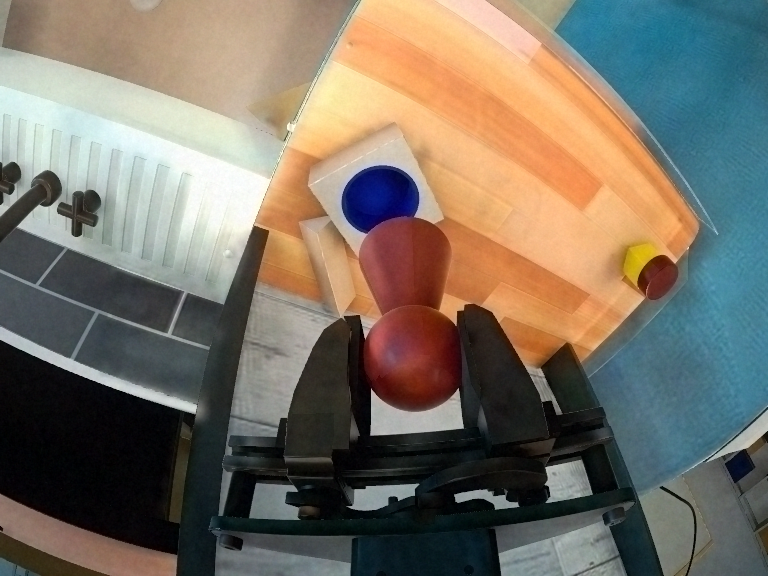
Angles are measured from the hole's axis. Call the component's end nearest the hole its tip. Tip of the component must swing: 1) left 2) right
1
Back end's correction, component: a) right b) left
a
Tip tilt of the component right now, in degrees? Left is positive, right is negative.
-7°
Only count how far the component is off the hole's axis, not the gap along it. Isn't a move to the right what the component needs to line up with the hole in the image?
No
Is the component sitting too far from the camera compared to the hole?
No
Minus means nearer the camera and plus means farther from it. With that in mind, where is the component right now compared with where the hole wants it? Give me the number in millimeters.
-6.5 mm
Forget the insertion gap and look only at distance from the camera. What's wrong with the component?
Too close to the camera.
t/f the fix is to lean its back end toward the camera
false
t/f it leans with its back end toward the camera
true
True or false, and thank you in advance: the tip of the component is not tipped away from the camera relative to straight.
False
